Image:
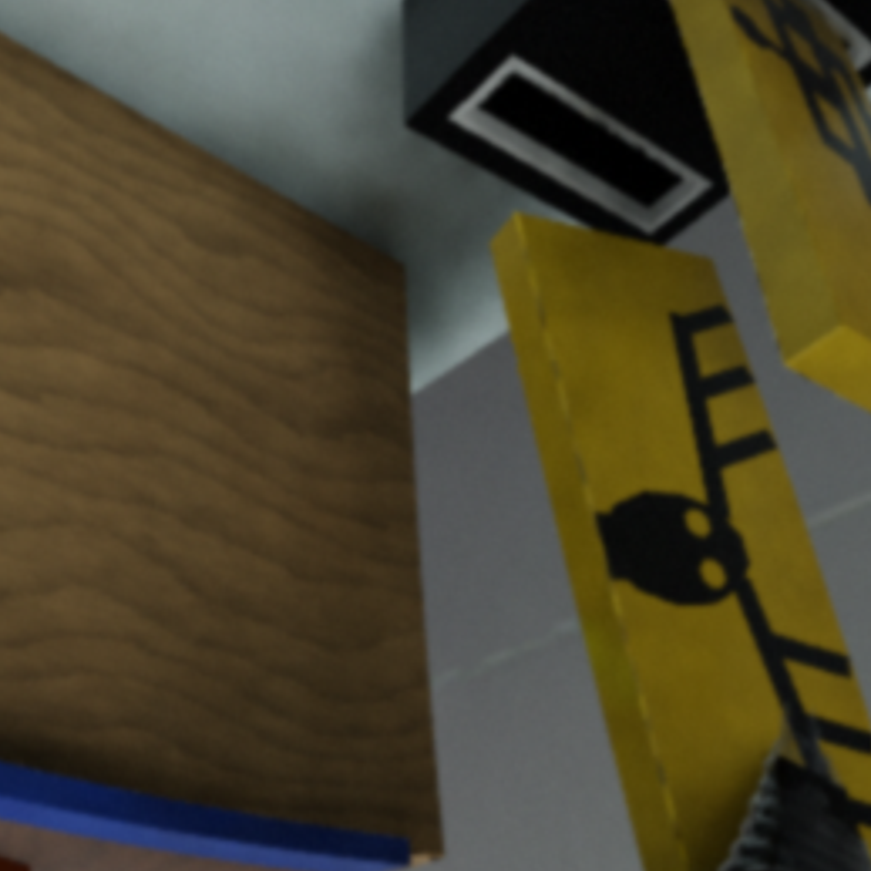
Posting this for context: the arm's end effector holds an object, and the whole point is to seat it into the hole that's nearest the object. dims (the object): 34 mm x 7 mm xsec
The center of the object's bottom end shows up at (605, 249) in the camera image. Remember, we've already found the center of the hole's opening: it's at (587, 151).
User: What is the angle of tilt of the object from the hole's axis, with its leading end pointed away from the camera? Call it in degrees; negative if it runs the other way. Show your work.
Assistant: Leading end at (605, 249)
50 mm back along its center line: (708, 591)
If it were straight, that would be at (670, 582)
The difference has a component of 21.3 px further from the camera
At about 3.52 px/mm, that's 21.3 / 3.52 = 6.1 mm
Its back end leans asin(6.1 / 50) = 7° that way, so its leading end points nearer to the camera
=> -7
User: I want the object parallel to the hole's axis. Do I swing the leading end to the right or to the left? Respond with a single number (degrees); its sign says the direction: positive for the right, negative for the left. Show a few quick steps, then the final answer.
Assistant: Leading end at (605, 249)
50 mm back along its center line: (708, 591)
If it were straight, that would be at (670, 582)
The difference has a component of 36.5 px to the right
At about 8.79 px/mm, that's 36.5 / 8.79 = 4.2 mm
Its back end leans asin(4.2 / 50) = 5° that way, so its leading end points to the left
=> 5
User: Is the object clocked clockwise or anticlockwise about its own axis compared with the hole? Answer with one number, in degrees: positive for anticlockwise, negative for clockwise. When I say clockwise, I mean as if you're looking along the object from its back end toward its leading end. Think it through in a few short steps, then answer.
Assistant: Across its leading end, its midline runs from (591, 264) to (620, 234)
Matched to the hole, that would run from (588, 263) to (623, 235)
So it's rolled about 10° anticlockwise
=> 10
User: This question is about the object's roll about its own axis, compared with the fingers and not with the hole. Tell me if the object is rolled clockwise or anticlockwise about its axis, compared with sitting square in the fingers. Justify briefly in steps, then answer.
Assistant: Across its leading end, its midline runs from (591, 264) to (620, 234)
Square in the fingers, that would run from (589, 263) to (622, 234)
So it's rolled about 6° anticlockwise
=> anticlockwise
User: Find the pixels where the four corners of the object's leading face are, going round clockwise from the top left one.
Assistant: (514, 209), (713, 256), (683, 284), (487, 242)
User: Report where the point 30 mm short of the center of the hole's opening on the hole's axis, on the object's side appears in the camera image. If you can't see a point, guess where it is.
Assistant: (617, 306)
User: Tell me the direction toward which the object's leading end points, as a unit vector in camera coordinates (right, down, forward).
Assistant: [-0.24, -0.83, 0.50]
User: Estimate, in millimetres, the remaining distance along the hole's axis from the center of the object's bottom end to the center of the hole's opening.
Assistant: 19.7 mm
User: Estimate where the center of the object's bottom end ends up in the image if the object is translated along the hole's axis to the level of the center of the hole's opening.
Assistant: (586, 152)
